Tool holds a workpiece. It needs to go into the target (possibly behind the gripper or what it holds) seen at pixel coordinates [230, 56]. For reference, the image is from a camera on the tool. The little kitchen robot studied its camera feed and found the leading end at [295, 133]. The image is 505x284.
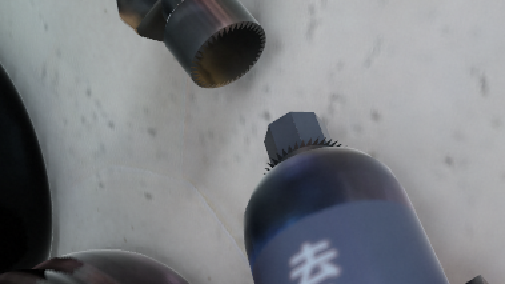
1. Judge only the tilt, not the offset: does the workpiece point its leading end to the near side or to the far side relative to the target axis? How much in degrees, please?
21 degrees to the far side

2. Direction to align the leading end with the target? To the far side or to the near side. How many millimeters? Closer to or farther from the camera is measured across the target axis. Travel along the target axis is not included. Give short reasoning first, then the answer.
Leading end at [295, 133], target at [230, 56]
Gap along the axis ≈ 36.2 mm
Pushed straight in, it lands at [230, 56]
Its miss has a component of 0.1 px to the near side
Scale that way ≈ 1.71 px/mm
Offset = 0.1 / 1.71 = 0.1 mm
Final answer: 0.1 mm to the far side

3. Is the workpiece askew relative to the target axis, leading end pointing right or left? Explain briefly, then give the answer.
Leading end at [295, 133]
50 mm back along its center line: [341, 259]
If it were straight, that would be at [391, 249]
The difference has a component of 42.9 px left
At about 3.36 px/mm, that's 42.9 / 3.36 = 12.8 mm
Its rear end leans asin(12.8 / 50) = 15° that way, so its leading end points right
Final answer: right

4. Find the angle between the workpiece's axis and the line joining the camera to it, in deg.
48

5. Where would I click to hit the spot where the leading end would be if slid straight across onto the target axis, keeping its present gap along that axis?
[294, 134]

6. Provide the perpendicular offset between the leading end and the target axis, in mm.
0.3
